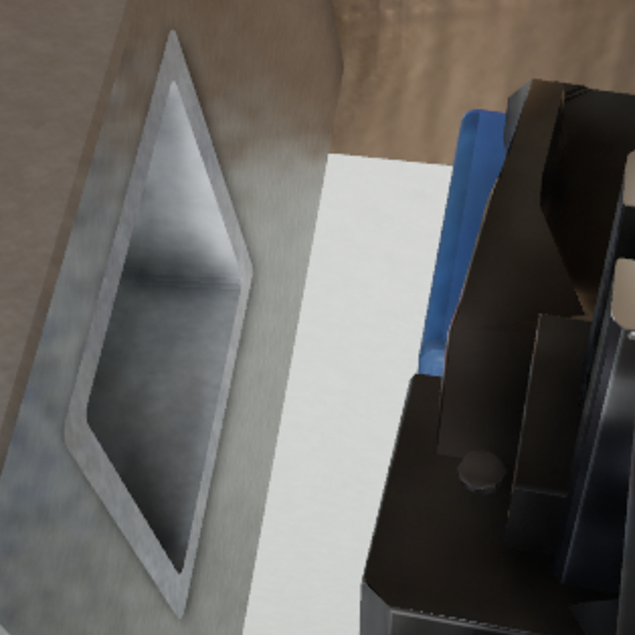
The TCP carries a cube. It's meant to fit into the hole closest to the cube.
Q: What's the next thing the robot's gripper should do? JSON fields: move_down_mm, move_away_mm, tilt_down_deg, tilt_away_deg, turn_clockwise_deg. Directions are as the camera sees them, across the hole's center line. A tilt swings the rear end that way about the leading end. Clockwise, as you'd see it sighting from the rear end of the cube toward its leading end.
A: {"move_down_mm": 0.2, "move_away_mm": 0.2, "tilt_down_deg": -5, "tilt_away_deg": -5, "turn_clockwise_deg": -16}
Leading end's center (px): (430, 346)
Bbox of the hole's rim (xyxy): [83, 75, 243, 578]
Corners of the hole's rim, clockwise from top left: (173, 75), (243, 279), (181, 578), (83, 417)
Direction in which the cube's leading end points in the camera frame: [-0.99, -0.13, -0.04]
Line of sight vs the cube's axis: 88°
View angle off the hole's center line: 73°
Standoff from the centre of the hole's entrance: 21 mm
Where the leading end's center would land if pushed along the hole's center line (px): (176, 333)
